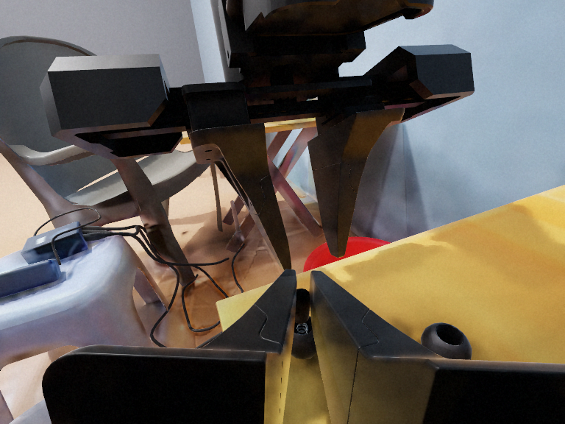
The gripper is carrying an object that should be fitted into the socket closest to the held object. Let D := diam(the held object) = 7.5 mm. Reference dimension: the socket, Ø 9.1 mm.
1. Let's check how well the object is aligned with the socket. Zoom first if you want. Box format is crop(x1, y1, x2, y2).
crop(260, 280, 360, 380)
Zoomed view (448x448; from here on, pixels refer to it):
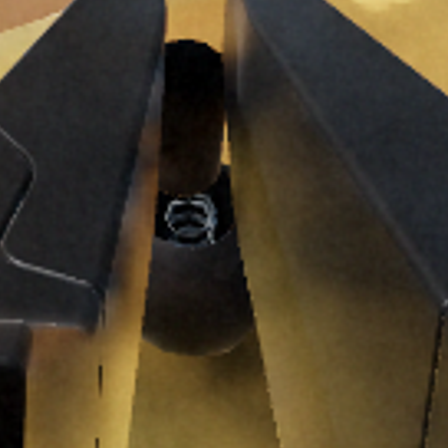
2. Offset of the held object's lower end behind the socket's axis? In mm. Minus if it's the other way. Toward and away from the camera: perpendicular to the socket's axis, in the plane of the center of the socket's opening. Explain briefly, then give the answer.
Bottom at [180, 166], socket at [190, 201]
Gap along the axis ≈ 2.7 mm
Pushed straight in, it lands at [180, 186]
Its miss has a component of 16.1 px away from the viewer
Scale that way ≈ 8.84 px/mm
Offset = 16.1 / 8.84 = 1.8 mm
=> 1.8
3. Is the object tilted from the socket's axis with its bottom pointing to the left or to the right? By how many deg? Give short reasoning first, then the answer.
Bottom at [180, 166]
10 mm back along its center line: [186, 86]
If it were straight, that would be at [176, 91]
The difference has a component of 10.7 px to the right
At about 10.92 px/mm, that's 10.7 / 10.92 = 1.0 mm
Its upper end leans asin(1.0 / 10) = 6° that way, so its bottom points to the left
=> left, 6°
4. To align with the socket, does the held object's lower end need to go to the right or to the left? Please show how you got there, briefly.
Bottom at [180, 166], socket at [190, 201]
Gap along the axis ≈ 2.7 mm
Pushed straight in, it lands at [180, 186]
Its miss has a component of 8.8 px to the left
Scale that way ≈ 10.44 px/mm
Offset = 8.8 / 10.44 = 0.8 mm
=> right
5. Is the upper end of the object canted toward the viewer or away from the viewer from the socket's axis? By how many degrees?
away, 3°
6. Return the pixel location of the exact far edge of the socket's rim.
[188, 162]
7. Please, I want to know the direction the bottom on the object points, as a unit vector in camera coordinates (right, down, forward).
[-0.04, 0.91, 0.42]
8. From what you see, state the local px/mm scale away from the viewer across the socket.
9.0
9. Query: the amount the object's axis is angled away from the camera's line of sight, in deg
43°
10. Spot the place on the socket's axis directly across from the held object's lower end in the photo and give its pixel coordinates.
[189, 182]
